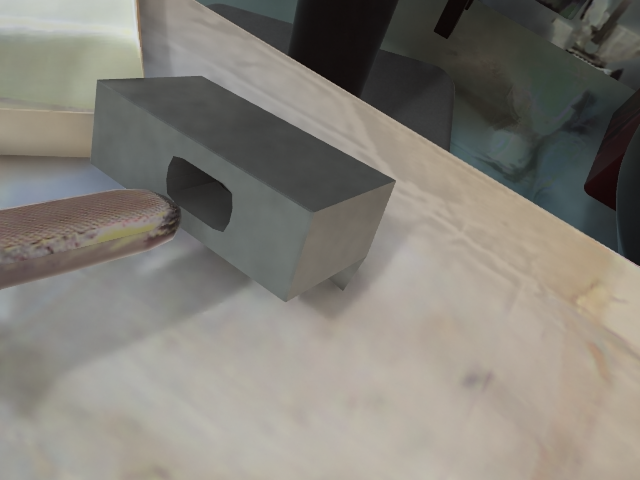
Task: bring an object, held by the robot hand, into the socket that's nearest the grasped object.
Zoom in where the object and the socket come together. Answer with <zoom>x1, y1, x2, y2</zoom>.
<zoom>0, 30, 390, 420</zoom>
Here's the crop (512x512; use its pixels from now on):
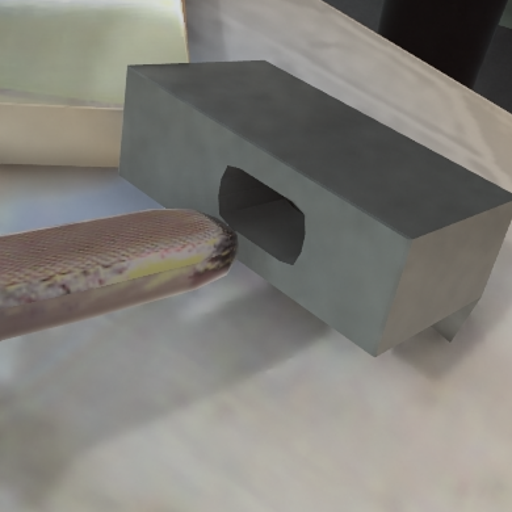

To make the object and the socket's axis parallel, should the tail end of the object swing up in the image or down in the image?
Down

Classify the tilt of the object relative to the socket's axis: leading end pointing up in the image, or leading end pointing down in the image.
Down

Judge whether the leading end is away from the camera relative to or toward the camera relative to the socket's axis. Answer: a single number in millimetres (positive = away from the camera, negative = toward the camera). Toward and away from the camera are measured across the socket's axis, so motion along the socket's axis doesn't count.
2

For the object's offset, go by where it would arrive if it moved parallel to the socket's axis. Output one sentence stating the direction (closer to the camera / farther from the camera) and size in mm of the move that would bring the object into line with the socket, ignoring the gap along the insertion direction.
Move it 2 mm closer to the camera.

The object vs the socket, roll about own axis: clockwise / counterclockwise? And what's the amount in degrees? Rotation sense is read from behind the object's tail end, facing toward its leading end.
Counterclockwise, 9.1°

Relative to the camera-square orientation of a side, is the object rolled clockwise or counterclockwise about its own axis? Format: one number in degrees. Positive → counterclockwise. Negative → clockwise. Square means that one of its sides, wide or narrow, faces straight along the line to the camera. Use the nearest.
-27.3

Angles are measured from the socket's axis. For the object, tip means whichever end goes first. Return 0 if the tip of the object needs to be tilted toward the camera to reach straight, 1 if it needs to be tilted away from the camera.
1

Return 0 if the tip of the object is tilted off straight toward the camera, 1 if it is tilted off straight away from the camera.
0
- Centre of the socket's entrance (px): (259, 214)
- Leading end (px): (224, 237)
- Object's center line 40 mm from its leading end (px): (8, 280)
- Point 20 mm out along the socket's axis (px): (182, 235)
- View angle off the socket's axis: 48.9°
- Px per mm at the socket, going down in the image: 4.7
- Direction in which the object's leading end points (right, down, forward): [0.73, -0.22, 0.64]
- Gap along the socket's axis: 9 mm
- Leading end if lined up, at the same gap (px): (226, 223)
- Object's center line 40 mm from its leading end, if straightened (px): (30, 292)
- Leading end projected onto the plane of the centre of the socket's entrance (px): (258, 228)
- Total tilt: 12.7°
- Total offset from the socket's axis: 3 mm
